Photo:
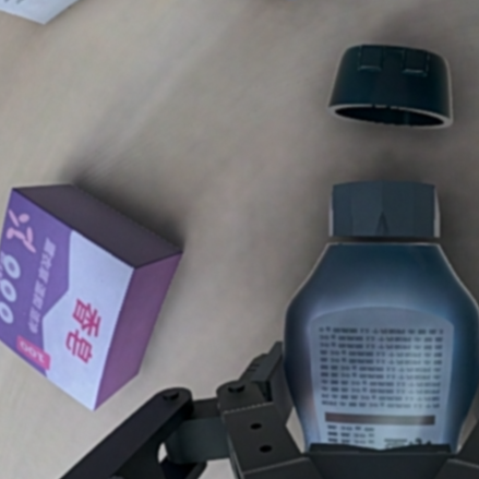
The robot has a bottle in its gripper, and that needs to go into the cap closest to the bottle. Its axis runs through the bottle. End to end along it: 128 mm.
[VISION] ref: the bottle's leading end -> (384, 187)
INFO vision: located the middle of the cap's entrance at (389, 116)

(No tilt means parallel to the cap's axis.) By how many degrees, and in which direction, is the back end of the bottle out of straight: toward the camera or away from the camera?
8°, toward the camera

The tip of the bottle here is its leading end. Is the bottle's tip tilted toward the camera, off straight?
No.

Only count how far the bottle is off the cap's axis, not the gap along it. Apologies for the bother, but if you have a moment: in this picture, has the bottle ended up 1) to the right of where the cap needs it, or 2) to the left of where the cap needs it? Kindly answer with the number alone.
1

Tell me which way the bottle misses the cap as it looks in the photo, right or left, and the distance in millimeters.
Right, 1 millimeter

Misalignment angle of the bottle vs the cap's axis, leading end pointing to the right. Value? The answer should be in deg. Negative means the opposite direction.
-5

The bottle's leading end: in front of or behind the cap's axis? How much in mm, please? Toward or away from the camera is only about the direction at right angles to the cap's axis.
Hard to tell from this view: probably between 5 mm in front and 5 mm behind. I'd look again from closer, or from another side.
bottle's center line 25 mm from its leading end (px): (383, 264)
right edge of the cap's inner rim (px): (443, 123)
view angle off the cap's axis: 81 degrees
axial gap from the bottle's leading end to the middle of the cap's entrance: 23 mm
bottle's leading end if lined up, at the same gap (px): (382, 187)
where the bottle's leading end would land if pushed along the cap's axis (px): (391, 117)
